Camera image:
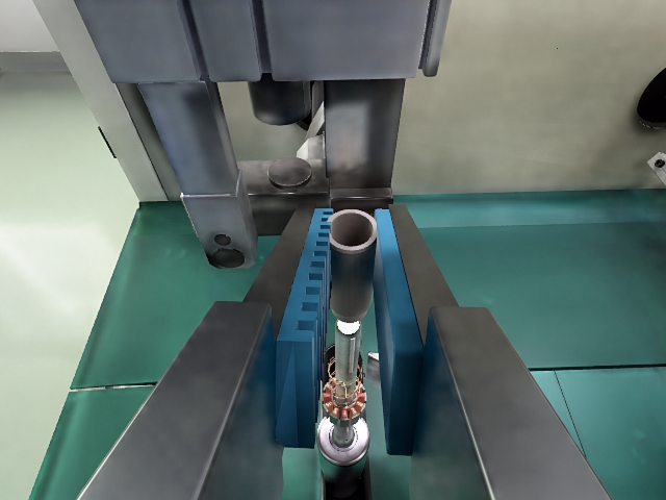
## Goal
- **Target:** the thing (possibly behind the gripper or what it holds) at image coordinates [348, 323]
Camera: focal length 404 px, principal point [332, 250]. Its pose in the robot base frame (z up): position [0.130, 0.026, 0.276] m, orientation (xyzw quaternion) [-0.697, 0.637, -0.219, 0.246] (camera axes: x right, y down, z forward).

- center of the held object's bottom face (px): [349, 306]
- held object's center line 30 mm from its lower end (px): [351, 230]
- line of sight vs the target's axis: 28°
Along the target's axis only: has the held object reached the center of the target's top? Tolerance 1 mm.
no
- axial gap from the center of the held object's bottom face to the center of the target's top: 1.3 cm
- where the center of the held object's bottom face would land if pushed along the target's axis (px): [348, 329]
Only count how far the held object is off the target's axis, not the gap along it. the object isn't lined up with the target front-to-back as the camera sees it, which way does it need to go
back, away from the camera
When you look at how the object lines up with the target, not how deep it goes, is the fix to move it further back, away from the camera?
Yes
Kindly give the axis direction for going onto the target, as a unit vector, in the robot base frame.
[0.00, 0.00, -1.00]
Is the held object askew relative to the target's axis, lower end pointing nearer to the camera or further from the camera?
further
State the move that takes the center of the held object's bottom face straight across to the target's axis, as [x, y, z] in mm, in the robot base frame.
[1.8, 0.1, 0.0]
